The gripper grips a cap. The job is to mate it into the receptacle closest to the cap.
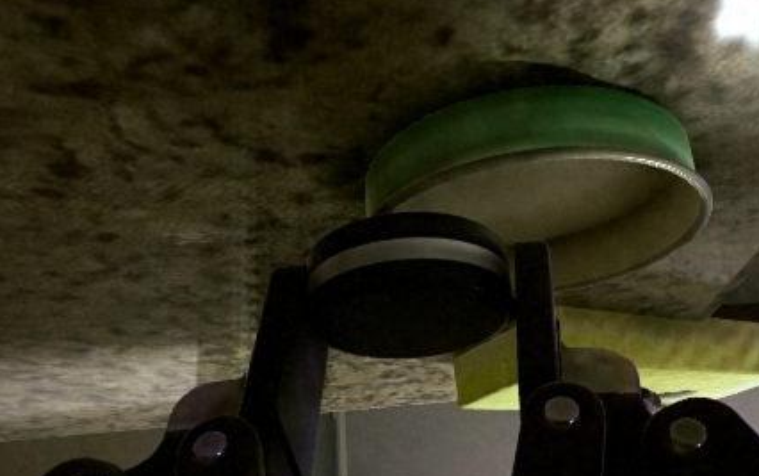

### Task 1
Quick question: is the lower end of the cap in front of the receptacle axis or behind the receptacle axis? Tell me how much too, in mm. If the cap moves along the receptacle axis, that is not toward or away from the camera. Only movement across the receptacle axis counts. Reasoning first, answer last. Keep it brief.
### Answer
Leading end at (407, 260), receptacle at (534, 241)
Gap along the axis ≈ 4.6 mm
Pushed straight in, it lands at (405, 239)
Its miss has a component of 15.8 px toward the viewer
Scale that way ≈ 1.88 px/mm
Offset = 15.8 / 1.88 = 8.4 mm
=> 8.4 mm in front

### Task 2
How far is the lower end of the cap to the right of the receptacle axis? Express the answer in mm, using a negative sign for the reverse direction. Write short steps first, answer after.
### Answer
Leading end at (407, 260), receptacle at (534, 241)
Gap along the axis ≈ 4.6 mm
Pushed straight in, it lands at (405, 239)
Its miss has a component of 127.2 px to the left
Scale that way ≈ 4.8 px/mm
Offset = 127.2 / 4.8 = 26.5 mm
=> -26.5

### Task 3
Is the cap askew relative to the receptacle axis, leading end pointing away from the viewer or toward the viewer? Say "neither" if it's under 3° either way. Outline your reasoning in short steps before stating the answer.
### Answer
If it were straight, the cap would be seen about 68° from end-on
It's seen about 63° from end-on
Its back end leans 68 - 63 = 5° toward the viewer, so its leading end points away from the viewer
=> Away
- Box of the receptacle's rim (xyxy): [370, 160, 702, 297]
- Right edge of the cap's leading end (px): (506, 249)
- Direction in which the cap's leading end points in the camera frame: [-0.08, -0.89, 0.45]
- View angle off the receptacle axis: 68°
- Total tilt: 5°
